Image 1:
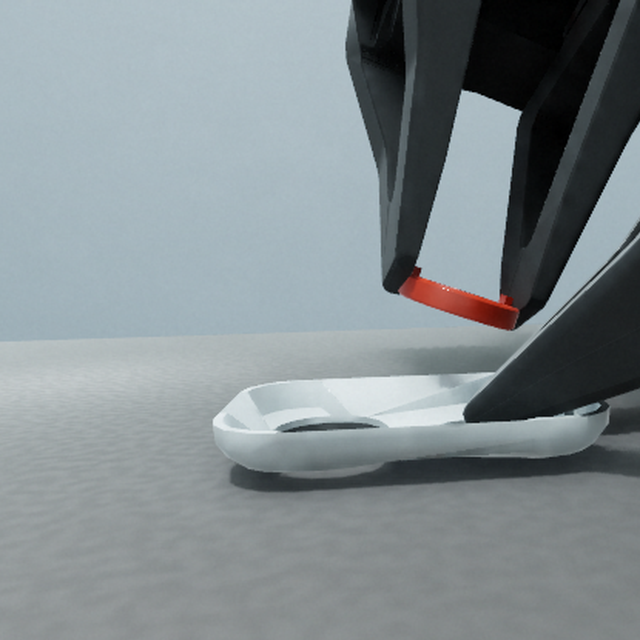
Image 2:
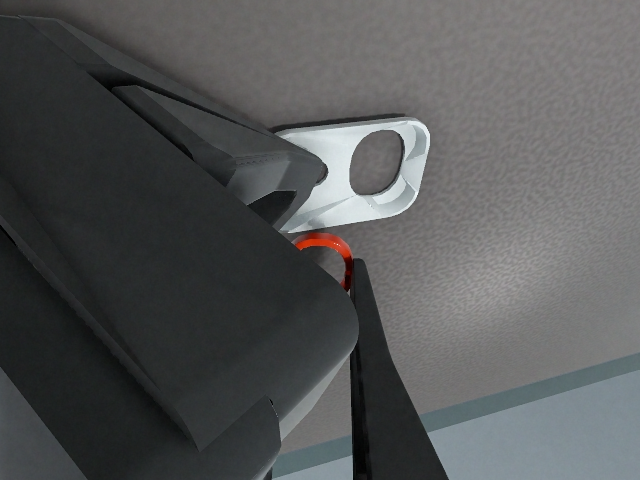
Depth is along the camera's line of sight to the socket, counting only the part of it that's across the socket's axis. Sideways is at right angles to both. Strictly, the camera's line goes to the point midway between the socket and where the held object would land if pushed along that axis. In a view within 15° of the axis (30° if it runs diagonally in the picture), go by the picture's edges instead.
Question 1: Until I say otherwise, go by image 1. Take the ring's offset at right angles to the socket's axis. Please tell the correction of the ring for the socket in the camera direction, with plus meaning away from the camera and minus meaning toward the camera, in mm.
-25.3 mm

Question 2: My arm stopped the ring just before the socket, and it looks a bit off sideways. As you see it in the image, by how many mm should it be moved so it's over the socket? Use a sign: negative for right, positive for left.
+7.5 mm

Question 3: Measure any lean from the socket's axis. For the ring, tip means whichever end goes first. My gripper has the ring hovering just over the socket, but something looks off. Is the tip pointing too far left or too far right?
Too far left.

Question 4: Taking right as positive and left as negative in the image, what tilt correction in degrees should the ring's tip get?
19°
